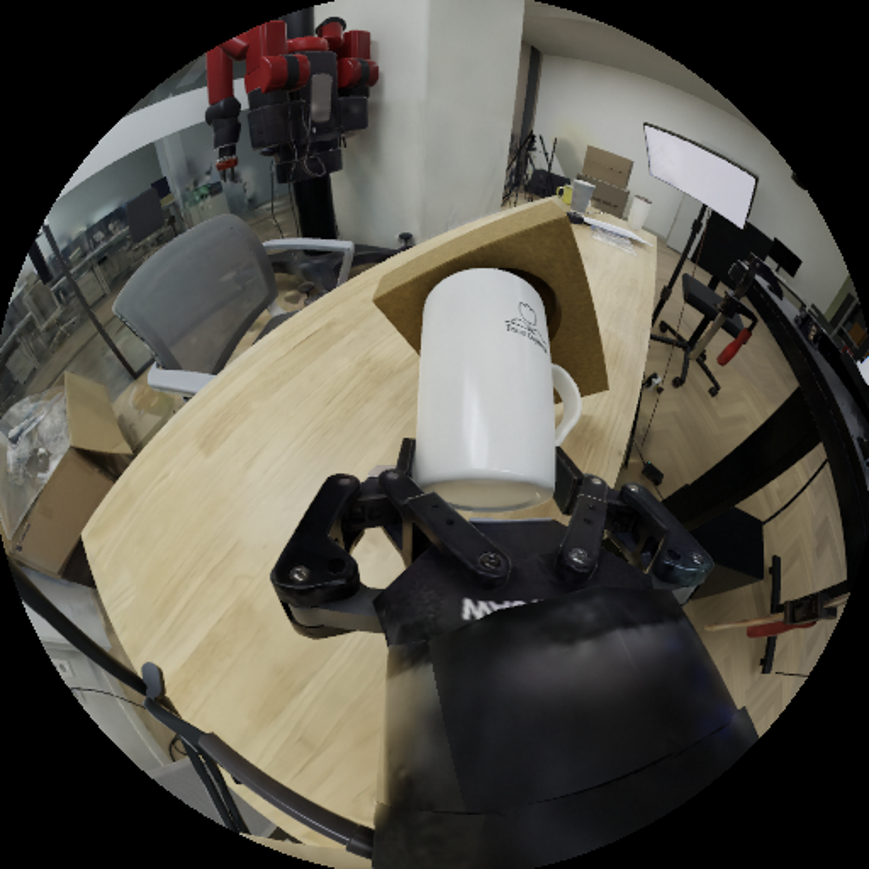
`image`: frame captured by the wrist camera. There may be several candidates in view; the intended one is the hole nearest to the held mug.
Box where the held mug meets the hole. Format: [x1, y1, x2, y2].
[290, 130, 710, 550]
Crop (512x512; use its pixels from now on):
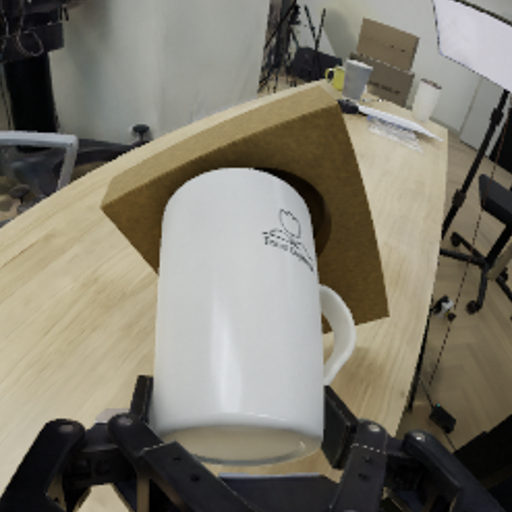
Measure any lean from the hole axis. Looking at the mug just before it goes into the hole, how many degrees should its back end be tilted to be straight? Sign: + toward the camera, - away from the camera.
+5.6°
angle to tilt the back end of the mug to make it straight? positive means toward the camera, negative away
+5.6°
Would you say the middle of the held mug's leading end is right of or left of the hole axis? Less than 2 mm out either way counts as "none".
left
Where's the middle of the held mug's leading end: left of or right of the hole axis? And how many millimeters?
left, 13.5 mm
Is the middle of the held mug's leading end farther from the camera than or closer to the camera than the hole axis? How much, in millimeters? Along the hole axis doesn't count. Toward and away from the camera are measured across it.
closer, 9.8 mm
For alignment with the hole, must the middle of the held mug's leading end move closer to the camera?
no
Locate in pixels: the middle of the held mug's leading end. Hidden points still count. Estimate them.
(236, 227)
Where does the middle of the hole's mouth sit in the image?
(260, 231)
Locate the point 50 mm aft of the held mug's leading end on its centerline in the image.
(238, 294)
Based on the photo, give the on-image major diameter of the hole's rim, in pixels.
144 px
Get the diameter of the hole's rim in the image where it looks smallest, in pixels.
115 px
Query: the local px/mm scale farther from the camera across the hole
1.3
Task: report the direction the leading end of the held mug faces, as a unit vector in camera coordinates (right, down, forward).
[0.08, -0.89, 0.45]
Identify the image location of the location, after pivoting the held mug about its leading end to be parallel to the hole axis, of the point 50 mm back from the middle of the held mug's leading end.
(241, 287)
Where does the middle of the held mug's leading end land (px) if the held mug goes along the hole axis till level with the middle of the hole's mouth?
(236, 220)
